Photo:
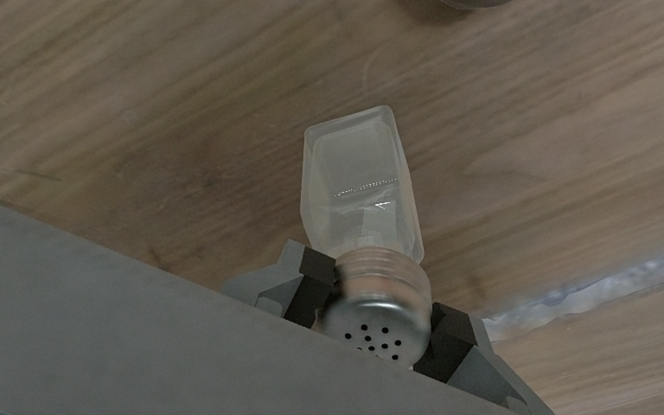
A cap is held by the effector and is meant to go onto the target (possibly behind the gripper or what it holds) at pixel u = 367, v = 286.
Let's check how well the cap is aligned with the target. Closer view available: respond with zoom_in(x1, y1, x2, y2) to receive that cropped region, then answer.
zoom_in(270, 180, 470, 380)
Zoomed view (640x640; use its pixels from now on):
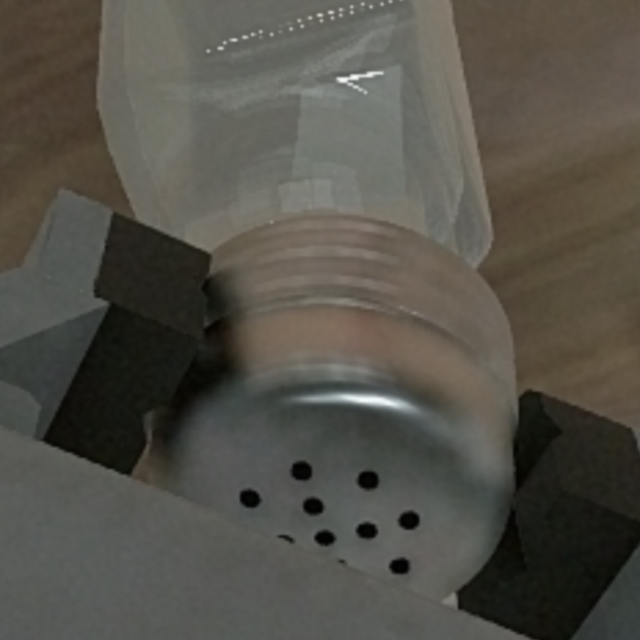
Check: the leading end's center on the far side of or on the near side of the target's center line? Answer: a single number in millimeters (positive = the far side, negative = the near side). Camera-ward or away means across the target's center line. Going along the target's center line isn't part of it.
0.4
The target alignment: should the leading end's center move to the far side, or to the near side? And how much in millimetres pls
0.4 mm to the near side
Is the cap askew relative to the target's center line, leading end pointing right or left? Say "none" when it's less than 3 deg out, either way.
right
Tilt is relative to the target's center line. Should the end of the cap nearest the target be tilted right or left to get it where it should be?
left
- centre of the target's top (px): (312, 340)
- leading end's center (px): (336, 356)
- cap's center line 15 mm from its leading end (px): (329, 472)
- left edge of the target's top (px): (152, 351)
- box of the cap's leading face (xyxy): [163, 214, 513, 483]
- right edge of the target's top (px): (473, 329)
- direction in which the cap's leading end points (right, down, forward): [0.11, -0.52, 0.85]
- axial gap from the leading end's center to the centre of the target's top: 2.0 mm
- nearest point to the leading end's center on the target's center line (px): (313, 354)
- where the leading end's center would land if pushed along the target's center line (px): (335, 342)
